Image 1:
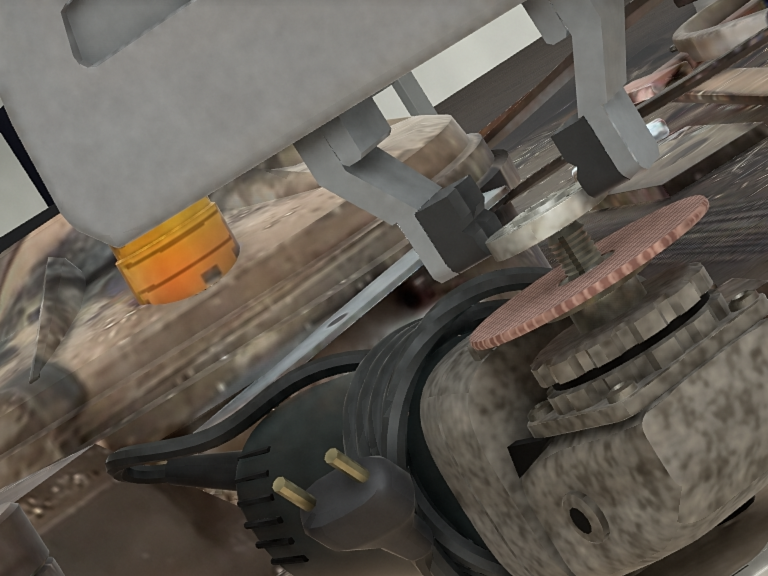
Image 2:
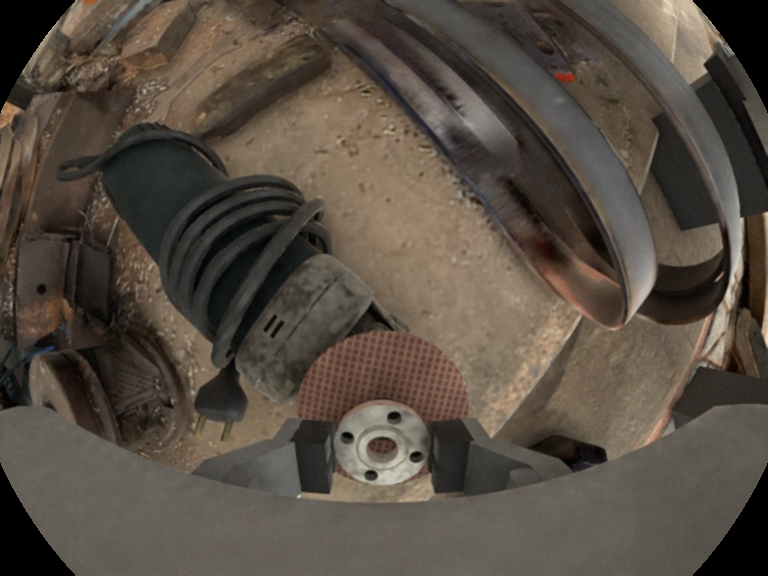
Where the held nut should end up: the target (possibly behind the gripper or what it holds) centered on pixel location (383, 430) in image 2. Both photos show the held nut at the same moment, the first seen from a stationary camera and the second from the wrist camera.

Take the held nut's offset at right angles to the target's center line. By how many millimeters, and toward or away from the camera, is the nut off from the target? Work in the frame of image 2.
3.3 mm away from the camera.
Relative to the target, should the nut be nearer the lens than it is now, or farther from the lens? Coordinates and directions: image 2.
Nearer
